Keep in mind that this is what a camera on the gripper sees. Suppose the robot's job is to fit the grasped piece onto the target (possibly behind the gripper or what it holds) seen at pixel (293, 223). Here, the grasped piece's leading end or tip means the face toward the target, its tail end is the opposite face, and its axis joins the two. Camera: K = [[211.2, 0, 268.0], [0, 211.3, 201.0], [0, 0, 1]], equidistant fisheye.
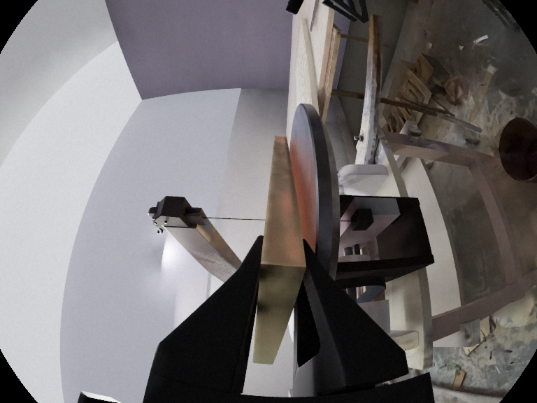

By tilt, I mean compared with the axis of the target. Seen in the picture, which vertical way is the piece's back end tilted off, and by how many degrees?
Up, 4°
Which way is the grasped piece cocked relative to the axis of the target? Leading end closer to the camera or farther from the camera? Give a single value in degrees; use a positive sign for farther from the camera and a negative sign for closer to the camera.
2
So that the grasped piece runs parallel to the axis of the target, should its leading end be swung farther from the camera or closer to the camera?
closer
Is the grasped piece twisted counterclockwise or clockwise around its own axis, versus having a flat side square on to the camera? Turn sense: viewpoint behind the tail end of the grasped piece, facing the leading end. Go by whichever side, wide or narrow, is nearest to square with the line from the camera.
clockwise
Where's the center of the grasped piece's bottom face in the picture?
(282, 224)
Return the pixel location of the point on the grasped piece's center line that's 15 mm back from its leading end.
(268, 223)
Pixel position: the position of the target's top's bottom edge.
(288, 329)
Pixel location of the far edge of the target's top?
(286, 223)
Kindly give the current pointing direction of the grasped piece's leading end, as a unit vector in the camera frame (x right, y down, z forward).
[1.00, 0.09, 0.00]
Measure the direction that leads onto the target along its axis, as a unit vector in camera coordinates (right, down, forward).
[1.00, 0.02, -0.02]
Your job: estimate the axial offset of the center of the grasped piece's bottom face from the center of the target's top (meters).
0.011 m
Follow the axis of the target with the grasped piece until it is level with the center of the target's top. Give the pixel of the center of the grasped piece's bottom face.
(293, 225)
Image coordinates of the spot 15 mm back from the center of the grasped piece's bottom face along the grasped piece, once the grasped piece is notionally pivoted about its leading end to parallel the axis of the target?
(268, 224)
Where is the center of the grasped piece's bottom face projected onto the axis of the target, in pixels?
(282, 223)
